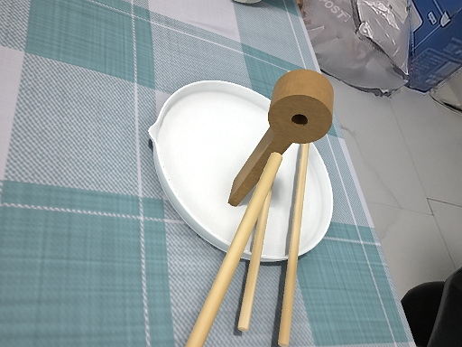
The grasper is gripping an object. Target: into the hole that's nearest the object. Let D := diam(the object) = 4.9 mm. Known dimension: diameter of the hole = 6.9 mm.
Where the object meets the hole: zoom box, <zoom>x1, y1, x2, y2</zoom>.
<zoom>210, 70, 360, 220</zoom>
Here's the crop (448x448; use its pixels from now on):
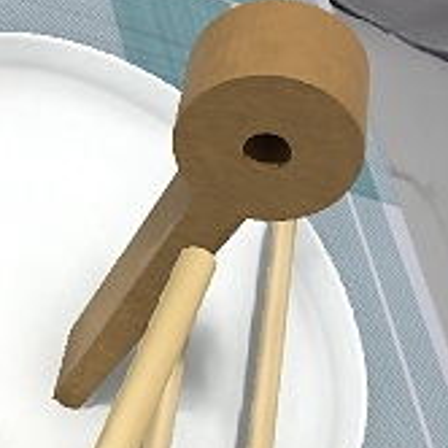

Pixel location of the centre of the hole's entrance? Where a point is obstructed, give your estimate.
(266, 152)

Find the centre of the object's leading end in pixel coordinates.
(200, 256)

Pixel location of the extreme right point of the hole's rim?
(291, 155)

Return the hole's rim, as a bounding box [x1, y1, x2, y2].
[242, 132, 291, 170]

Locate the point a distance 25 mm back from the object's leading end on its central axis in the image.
(129, 420)

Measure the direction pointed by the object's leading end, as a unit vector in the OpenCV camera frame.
[0.39, -0.80, 0.45]

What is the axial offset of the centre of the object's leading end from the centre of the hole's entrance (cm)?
2.62 cm

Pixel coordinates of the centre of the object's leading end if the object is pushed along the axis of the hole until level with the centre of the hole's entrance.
(223, 128)

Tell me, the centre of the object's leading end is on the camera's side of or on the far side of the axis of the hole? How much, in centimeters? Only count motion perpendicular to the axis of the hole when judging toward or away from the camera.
camera's side, 0.31 cm

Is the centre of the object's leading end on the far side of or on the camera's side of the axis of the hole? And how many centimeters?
camera's side, 0.31 cm

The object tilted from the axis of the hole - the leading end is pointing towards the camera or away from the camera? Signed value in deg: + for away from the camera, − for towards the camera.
-13

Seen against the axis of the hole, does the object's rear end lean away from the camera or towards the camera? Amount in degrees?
away, 13°

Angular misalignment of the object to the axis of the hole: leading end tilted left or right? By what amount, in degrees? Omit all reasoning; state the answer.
right, 12°
